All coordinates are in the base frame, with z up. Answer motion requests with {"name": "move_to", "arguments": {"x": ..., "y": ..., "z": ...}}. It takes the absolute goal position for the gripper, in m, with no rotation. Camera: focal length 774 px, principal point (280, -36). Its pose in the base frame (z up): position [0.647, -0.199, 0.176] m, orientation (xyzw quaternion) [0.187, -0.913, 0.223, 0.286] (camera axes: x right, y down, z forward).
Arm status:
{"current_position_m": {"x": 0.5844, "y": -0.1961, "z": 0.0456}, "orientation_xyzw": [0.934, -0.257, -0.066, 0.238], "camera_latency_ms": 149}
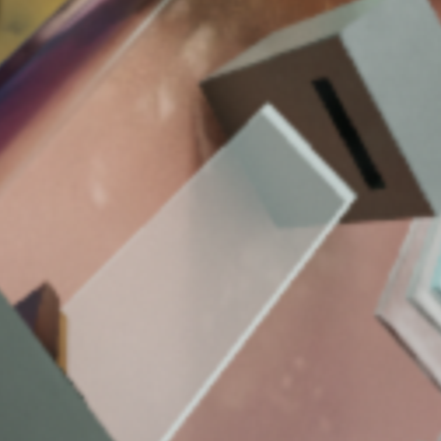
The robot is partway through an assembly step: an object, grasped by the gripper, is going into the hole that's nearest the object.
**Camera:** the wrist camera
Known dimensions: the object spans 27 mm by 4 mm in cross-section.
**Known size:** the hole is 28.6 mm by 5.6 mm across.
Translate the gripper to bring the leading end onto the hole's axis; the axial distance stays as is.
{"name": "move_to", "arguments": {"x": 0.5823, "y": -0.1945, "z": 0.0467}}
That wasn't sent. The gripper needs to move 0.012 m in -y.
{"name": "move_to", "arguments": {"x": 0.5844, "y": -0.2081, "z": 0.0456}}
